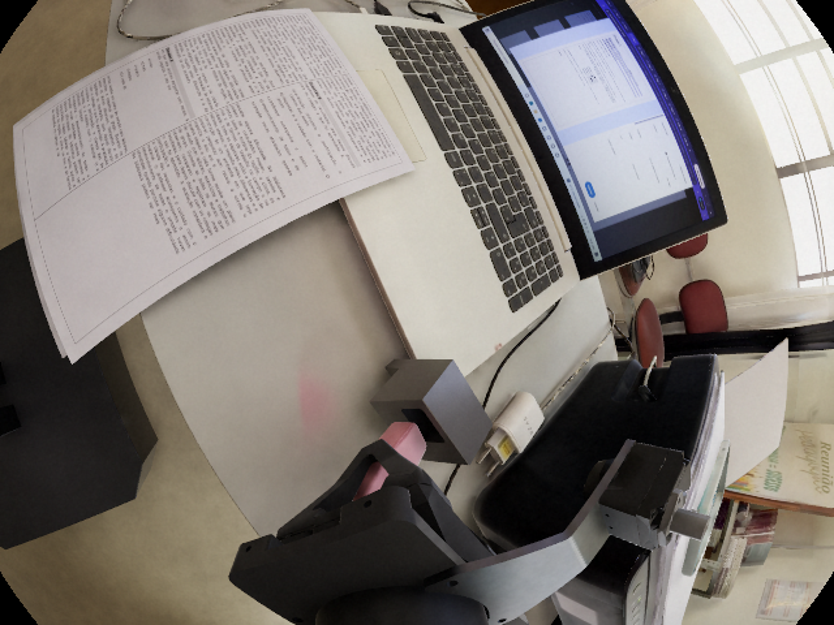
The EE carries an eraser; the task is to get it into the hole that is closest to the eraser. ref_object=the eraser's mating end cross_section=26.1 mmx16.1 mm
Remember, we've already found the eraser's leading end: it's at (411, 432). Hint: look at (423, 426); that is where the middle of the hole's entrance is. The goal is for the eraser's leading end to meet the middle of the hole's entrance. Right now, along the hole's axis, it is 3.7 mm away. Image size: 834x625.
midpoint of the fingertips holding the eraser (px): (387, 462)
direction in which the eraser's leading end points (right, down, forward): [0.43, -0.47, 0.77]
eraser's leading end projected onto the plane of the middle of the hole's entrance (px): (414, 427)

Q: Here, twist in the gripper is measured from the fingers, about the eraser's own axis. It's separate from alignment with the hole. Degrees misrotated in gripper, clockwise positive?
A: +10°

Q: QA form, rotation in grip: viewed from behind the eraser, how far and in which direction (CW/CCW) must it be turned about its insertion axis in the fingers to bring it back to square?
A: 10° CCW

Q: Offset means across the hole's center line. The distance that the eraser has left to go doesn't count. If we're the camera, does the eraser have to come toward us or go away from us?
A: toward us

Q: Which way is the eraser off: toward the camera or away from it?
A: Away from the camera, 8.0 mm.

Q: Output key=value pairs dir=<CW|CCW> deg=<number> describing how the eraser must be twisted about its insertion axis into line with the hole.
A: dir=CCW deg=10

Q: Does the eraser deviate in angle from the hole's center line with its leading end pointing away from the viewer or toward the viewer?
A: away

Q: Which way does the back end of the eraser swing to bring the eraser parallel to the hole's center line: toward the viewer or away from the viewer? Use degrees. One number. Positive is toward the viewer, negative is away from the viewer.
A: -7

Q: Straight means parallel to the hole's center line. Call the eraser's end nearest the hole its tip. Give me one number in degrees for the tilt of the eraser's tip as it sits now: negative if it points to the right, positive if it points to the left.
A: +4°

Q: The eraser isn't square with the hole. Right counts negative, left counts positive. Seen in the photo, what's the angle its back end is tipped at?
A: -4°
